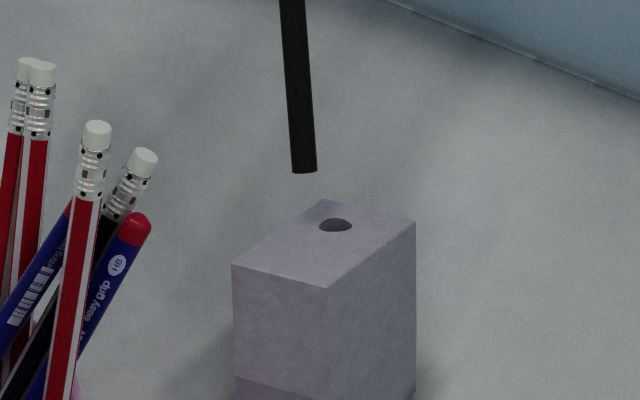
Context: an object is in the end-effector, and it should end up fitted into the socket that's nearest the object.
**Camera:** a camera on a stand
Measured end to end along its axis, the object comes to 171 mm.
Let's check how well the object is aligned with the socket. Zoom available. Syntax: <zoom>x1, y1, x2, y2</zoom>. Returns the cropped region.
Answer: <zoom>190, 80, 400, 290</zoom>
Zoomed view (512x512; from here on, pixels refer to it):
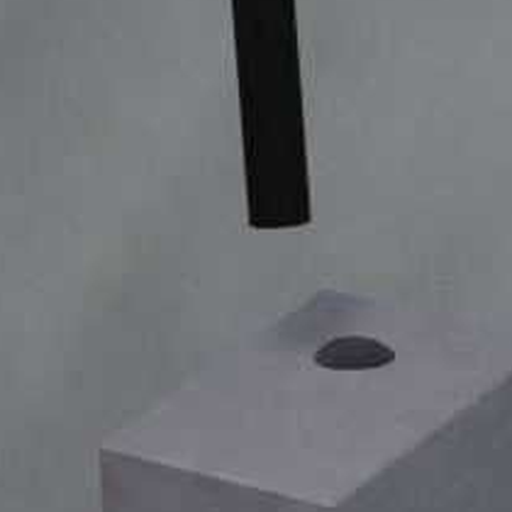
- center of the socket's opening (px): (354, 354)
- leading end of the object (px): (279, 220)
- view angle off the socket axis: 64.8 degrees
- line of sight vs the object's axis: 74.9 degrees
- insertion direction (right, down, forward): [0.02, 0.91, 0.42]
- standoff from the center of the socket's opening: 17 mm
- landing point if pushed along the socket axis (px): (283, 358)
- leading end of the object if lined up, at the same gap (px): (351, 216)

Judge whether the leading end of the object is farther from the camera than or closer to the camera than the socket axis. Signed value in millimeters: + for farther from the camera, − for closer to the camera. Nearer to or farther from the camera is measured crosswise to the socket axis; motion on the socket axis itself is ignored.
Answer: -1

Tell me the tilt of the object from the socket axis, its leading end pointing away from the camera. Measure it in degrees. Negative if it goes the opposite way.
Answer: -8.8

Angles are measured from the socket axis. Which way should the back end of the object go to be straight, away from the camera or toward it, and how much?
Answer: Toward the camera, 8.8 degrees.

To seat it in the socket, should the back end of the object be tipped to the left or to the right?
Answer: right

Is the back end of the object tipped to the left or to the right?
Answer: left

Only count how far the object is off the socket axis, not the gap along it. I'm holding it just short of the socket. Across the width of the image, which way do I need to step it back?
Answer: To the right.
